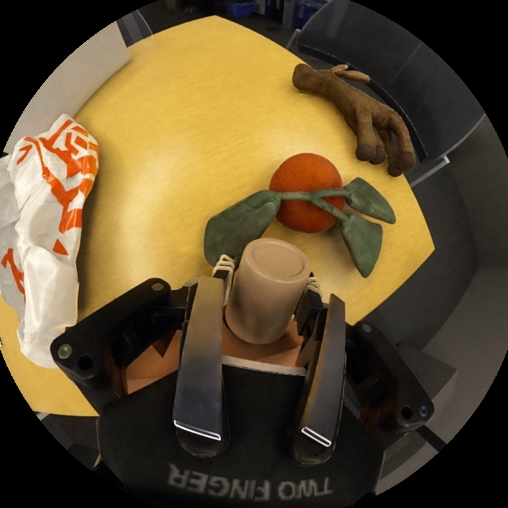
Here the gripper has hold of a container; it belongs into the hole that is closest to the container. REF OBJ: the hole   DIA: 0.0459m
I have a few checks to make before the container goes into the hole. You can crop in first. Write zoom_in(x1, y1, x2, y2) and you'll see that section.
zoom_in(200, 220, 370, 390)
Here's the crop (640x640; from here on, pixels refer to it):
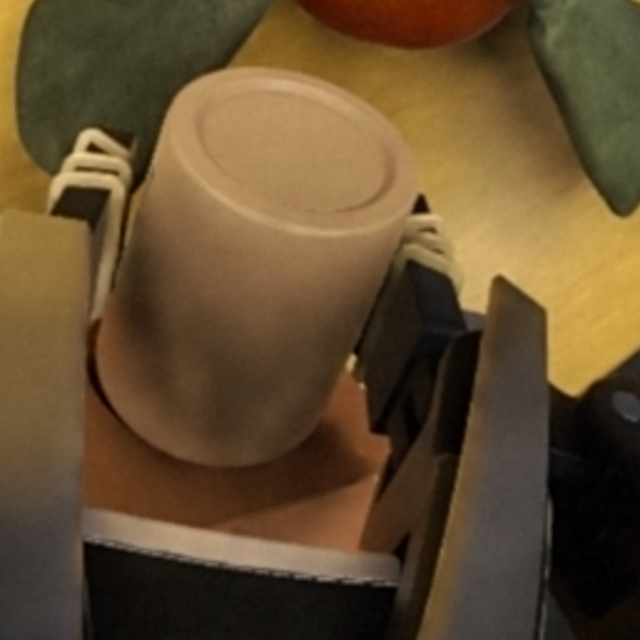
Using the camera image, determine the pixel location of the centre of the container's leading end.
(216, 360)
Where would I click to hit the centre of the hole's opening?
(197, 363)
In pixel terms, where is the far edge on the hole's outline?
(221, 295)
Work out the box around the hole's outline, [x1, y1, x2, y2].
[83, 288, 307, 456]
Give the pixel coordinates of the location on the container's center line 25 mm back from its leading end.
(248, 275)
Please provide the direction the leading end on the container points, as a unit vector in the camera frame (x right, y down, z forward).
[-0.20, 0.79, 0.59]
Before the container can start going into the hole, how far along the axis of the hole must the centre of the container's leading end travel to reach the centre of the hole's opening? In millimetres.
8 mm
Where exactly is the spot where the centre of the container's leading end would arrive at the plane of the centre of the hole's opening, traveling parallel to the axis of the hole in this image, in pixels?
(207, 385)
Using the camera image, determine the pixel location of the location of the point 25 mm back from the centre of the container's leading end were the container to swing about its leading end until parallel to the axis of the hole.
(250, 259)
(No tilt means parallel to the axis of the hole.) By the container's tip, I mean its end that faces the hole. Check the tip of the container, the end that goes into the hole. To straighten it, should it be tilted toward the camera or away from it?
Toward the camera
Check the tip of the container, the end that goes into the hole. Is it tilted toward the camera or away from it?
Away from it
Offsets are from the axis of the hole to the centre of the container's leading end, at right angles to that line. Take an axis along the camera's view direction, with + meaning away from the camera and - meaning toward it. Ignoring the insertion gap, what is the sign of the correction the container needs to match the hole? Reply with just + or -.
+
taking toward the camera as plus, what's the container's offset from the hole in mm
+5 mm
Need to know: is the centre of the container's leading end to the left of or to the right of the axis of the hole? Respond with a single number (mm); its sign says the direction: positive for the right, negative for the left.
+3
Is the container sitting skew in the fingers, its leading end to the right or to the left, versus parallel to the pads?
Left
